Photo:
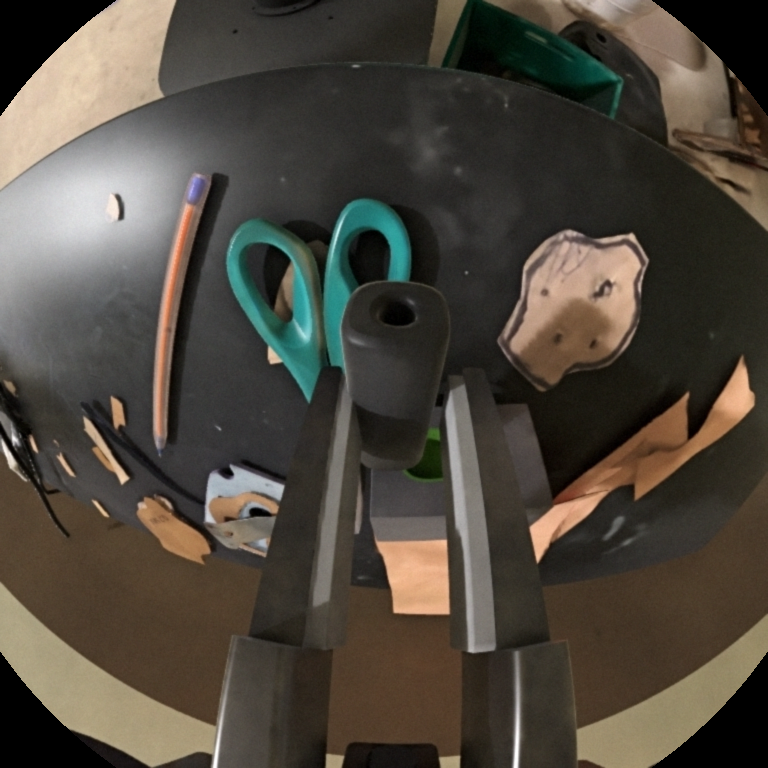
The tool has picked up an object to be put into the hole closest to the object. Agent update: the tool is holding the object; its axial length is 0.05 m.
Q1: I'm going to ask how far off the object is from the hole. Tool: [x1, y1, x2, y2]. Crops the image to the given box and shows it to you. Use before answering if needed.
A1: [240, 260, 580, 600]
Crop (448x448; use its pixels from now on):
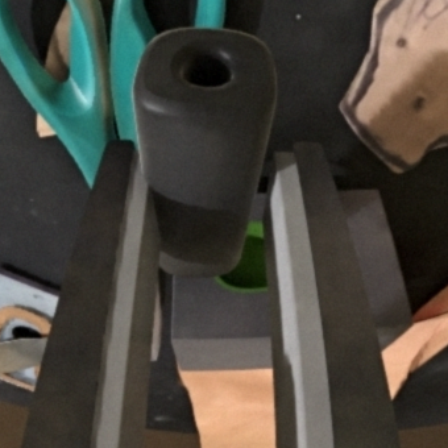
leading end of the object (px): [198, 241]
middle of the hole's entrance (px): [254, 255]
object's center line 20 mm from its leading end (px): [201, 192]
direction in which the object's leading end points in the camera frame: [-0.02, 0.57, 0.82]
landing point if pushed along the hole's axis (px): [200, 276]
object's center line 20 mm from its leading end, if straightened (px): [194, 182]
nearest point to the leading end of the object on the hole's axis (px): [260, 218]
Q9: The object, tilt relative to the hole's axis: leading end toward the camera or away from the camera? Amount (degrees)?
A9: 5° away
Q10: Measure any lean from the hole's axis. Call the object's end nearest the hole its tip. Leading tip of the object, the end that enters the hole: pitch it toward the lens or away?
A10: Toward the lens
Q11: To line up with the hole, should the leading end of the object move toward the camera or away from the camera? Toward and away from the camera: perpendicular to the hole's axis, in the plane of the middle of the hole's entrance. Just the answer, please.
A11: away
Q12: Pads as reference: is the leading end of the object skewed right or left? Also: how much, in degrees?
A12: 3° left
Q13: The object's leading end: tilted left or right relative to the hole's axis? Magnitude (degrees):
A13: 4° left
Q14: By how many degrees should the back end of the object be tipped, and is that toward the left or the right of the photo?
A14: 4°, toward the left.
